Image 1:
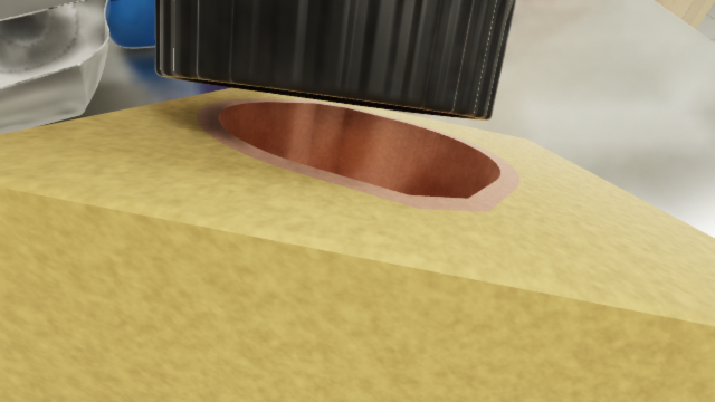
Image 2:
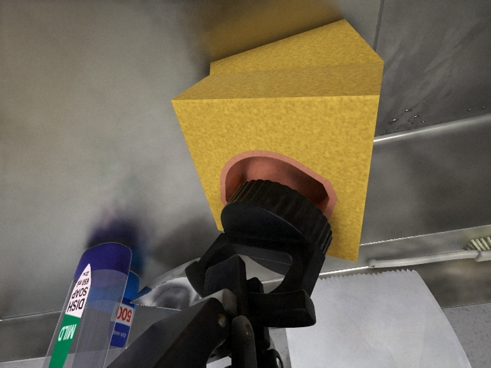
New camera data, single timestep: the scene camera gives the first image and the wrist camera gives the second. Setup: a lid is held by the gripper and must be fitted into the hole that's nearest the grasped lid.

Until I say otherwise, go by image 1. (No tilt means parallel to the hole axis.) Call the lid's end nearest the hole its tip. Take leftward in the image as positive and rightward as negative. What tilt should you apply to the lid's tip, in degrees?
4°

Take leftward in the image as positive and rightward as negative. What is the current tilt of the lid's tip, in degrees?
-4°

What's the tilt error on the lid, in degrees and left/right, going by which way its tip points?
4° right

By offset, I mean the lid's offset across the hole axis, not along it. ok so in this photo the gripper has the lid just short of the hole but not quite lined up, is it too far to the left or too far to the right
too far to the left

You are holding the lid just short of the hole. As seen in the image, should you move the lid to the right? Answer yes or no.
Yes

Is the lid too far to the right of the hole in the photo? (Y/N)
N

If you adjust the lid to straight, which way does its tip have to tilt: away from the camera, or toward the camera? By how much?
Away from the camera, 8 degrees

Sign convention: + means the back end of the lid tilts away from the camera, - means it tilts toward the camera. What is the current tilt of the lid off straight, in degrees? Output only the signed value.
+8

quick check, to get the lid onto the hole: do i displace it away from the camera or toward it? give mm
away from the camera, 7.6 mm

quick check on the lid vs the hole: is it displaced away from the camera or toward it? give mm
toward the camera, 7.6 mm

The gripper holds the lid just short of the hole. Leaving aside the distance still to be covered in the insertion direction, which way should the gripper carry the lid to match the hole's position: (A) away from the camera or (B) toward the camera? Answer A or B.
A
